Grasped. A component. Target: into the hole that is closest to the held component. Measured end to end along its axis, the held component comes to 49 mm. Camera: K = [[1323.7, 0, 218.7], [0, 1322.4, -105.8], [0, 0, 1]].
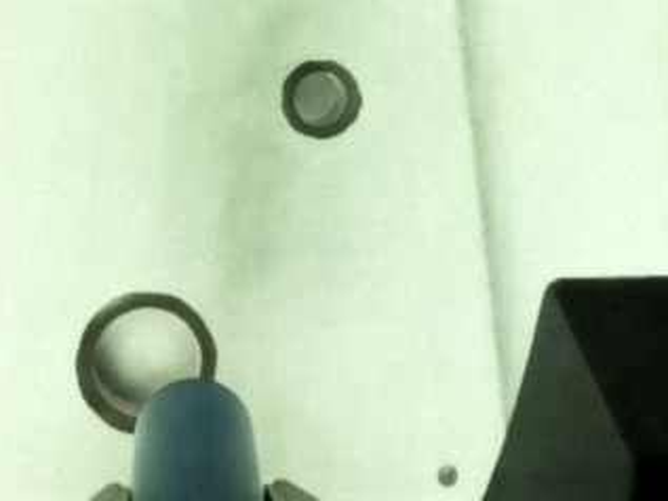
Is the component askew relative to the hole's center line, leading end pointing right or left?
right
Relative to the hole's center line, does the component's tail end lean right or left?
left
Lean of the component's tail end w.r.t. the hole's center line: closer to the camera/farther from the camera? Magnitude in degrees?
0 deg
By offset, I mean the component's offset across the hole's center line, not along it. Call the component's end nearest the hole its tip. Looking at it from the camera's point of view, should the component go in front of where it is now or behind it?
front
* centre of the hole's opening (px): [147, 363]
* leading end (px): [193, 437]
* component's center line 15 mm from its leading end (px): [195, 482]
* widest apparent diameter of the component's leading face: 122 px
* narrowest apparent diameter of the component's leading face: 118 px
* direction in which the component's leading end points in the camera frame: [-0.03, 0.04, 1.00]
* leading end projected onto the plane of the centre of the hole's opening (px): [178, 372]
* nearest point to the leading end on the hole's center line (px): [157, 426]
